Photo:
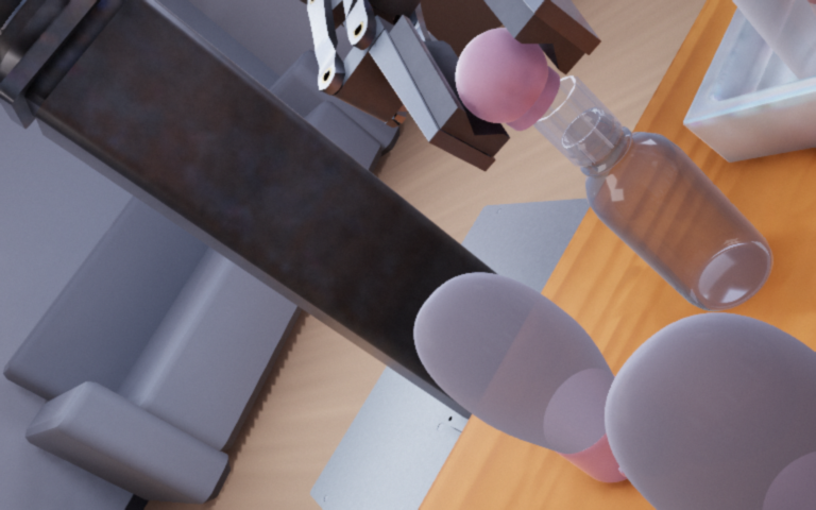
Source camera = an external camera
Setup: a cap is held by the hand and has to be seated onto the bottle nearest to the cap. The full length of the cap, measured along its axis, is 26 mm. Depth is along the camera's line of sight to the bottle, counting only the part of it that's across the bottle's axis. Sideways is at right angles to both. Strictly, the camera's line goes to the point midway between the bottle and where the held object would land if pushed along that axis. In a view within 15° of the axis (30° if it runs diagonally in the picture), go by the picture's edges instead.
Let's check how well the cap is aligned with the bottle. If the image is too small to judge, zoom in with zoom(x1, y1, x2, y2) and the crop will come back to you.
zoom(390, 0, 610, 220)
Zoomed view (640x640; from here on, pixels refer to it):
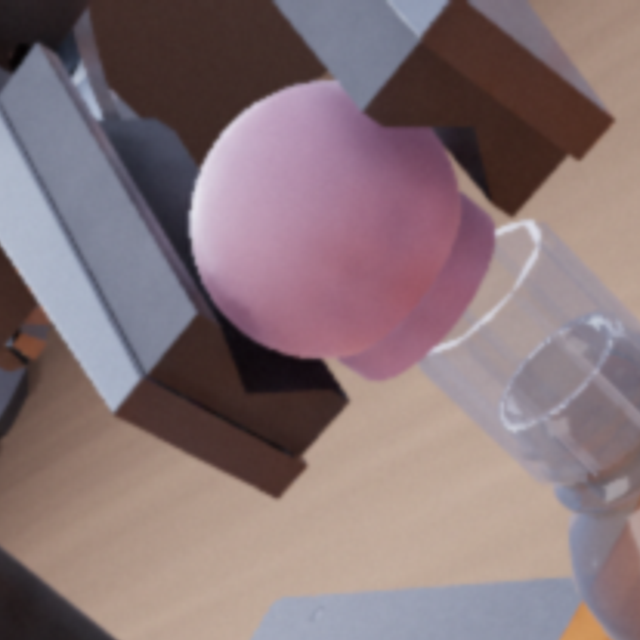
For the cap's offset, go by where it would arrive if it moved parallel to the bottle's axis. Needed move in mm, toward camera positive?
-4.7 mm
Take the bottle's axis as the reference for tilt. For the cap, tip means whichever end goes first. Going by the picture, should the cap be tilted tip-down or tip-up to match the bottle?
tip-down
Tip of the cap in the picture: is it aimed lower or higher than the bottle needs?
higher
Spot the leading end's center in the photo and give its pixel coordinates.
(425, 296)
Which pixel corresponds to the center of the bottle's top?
(473, 287)
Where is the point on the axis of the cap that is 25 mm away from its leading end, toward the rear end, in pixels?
(227, 150)
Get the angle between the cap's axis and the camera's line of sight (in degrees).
65 deg
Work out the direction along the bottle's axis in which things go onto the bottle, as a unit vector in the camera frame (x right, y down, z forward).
[0.74, 0.57, 0.37]
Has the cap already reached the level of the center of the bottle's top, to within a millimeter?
no
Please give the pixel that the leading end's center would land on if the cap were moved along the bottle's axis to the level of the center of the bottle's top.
(458, 329)
